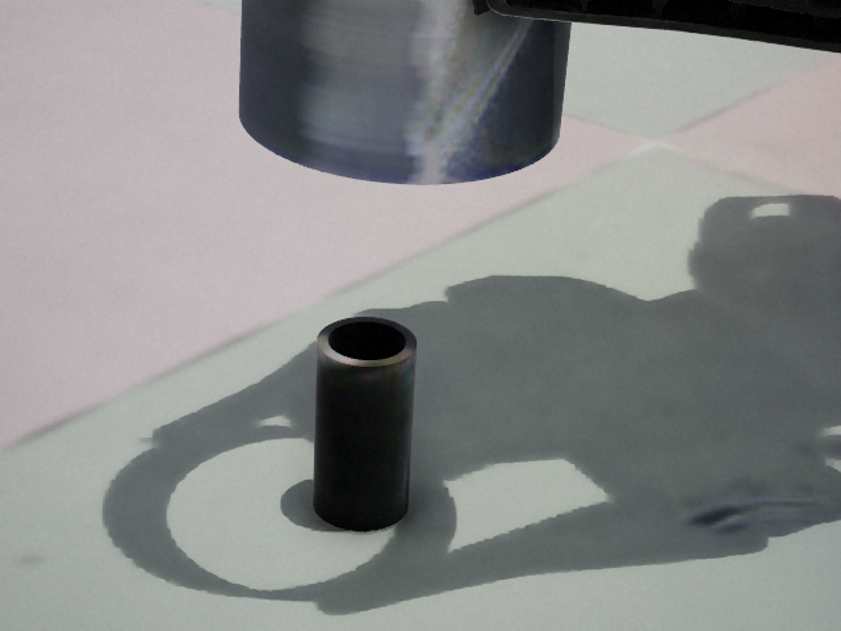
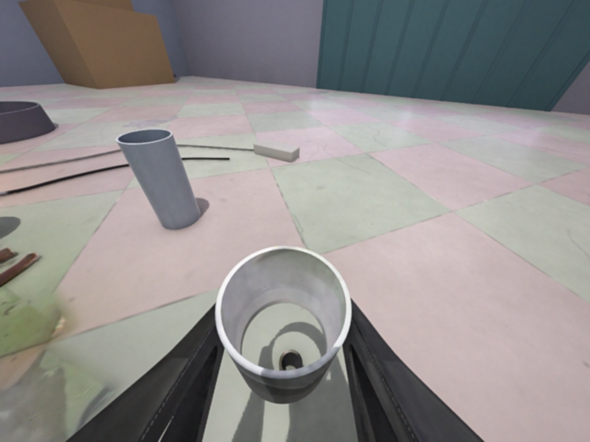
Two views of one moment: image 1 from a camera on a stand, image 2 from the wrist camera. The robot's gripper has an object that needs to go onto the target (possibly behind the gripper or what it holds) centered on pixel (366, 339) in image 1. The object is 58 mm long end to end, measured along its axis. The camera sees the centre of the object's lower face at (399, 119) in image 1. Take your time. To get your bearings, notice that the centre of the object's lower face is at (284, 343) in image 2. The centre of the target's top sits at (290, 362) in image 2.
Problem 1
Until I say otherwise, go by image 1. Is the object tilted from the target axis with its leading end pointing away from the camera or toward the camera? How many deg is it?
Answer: Toward, 1°
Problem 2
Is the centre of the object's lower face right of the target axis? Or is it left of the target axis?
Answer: Right
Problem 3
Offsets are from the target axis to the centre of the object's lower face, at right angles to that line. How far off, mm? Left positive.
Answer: -4.0 mm
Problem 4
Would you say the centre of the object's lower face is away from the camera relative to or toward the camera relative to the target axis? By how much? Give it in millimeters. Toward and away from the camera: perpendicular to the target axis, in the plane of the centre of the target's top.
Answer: Toward, 3.1 mm
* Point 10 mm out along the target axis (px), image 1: (368, 290)
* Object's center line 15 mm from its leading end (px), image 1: (405, 34)
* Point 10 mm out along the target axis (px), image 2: (291, 358)
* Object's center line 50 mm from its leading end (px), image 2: (284, 304)
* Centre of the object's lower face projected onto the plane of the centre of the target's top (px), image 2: (284, 365)
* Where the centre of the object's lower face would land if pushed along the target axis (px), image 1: (388, 349)
